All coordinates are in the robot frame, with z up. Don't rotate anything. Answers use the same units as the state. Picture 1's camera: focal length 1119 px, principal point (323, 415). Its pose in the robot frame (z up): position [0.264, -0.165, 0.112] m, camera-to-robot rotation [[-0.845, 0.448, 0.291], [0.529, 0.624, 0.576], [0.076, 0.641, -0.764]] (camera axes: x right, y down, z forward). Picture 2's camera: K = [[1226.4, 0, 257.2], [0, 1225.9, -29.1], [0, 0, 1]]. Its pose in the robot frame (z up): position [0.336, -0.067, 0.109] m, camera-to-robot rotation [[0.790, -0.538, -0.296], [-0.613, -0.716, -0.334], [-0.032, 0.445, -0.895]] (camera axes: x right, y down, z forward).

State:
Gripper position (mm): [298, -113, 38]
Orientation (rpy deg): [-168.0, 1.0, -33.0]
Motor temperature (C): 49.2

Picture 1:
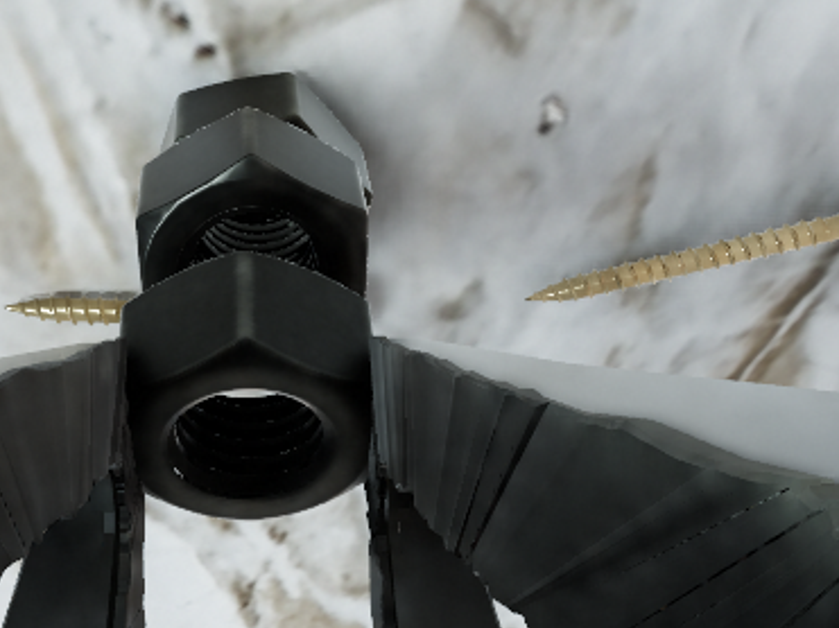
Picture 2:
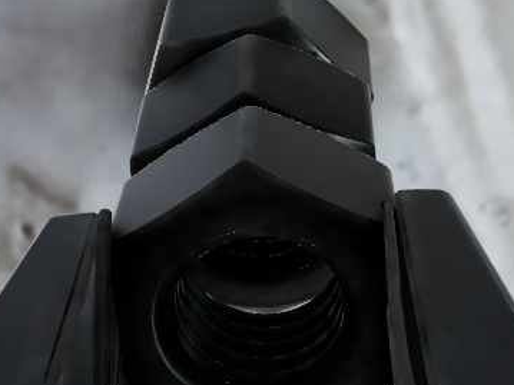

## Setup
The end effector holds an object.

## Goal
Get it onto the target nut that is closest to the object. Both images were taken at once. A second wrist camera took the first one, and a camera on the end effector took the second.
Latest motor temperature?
49.2 C

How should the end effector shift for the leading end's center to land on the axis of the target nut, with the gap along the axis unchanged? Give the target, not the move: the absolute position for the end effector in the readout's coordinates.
[296, -115, 38]

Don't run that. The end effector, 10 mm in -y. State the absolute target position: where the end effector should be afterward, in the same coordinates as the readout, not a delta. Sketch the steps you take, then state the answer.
Now at [298, -113, 38]
Move by [0, -10, 0]
x: 298 + 0 = 298
y: -113 - 10 = -123
z: 38 + 0 = 38
Final answer: [298, -123, 38]
